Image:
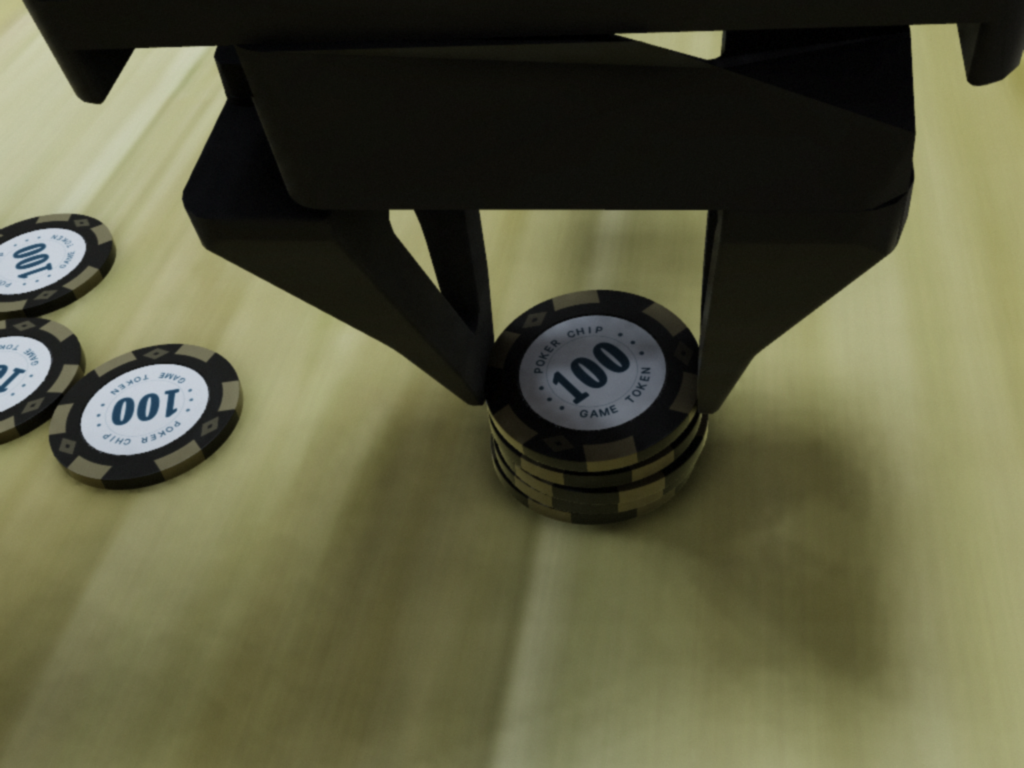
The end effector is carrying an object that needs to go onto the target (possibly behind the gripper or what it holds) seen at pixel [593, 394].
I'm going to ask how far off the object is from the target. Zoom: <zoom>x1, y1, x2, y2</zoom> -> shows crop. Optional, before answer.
<zoom>360, 160, 800, 600</zoom>
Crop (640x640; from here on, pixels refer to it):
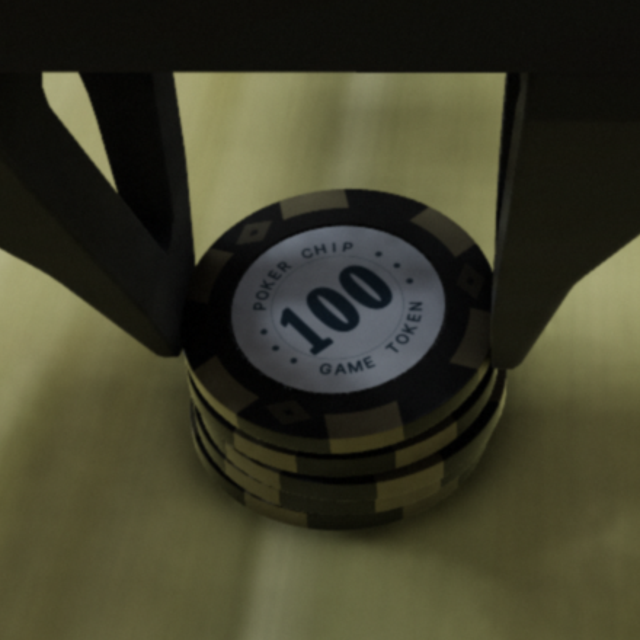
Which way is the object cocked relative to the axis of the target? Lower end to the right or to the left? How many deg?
Right, 2 deg
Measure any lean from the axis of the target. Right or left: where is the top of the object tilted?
left
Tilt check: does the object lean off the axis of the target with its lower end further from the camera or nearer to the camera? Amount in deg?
Further, 8 deg
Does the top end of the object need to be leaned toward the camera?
No
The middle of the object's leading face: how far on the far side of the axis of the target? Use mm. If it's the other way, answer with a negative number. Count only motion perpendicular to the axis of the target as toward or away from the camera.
0
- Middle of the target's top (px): [340, 341]
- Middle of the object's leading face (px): [339, 321]
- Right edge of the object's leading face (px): [498, 308]
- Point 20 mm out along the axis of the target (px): [332, 223]
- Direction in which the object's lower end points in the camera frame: [0.13, 0.61, 0.78]
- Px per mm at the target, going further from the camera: 5.5
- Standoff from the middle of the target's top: 4 mm
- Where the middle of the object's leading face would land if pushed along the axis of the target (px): [340, 342]
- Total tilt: 8 deg
